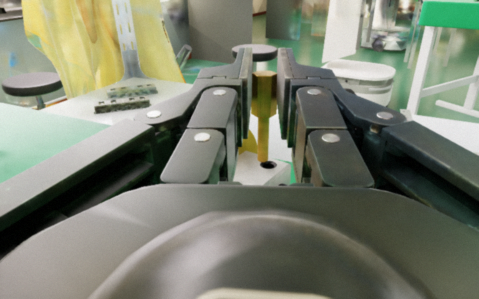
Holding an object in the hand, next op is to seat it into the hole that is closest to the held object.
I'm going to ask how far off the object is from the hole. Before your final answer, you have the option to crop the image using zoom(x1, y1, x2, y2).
zoom(220, 80, 320, 180)
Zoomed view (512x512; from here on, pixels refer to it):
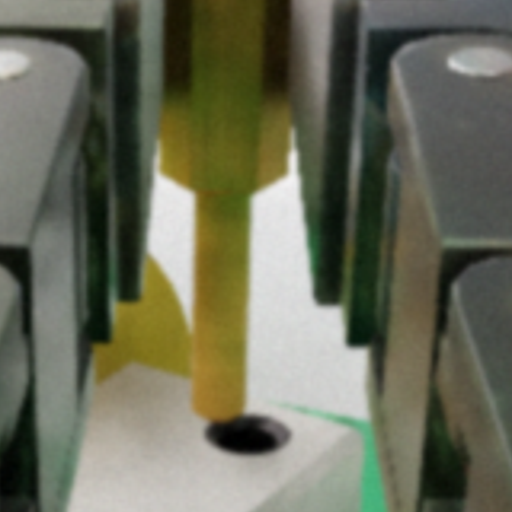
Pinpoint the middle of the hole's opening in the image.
(247, 434)
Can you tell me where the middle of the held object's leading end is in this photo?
(218, 414)
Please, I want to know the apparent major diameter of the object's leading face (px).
55 px
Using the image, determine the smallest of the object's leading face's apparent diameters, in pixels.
24 px
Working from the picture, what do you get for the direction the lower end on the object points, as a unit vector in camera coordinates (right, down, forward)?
[0.01, 0.91, 0.41]
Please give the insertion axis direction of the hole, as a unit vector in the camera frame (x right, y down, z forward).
[0.01, 0.90, 0.44]
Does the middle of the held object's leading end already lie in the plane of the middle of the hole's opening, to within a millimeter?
no
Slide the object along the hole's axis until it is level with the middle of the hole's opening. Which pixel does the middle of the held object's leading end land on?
(217, 447)
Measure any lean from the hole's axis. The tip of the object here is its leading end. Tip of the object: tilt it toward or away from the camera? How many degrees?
Away, 2°
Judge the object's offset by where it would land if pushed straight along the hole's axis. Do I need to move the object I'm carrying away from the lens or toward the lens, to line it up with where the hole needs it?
I need to move it away from the lens.
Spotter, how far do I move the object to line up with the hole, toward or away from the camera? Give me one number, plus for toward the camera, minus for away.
-2.7 mm
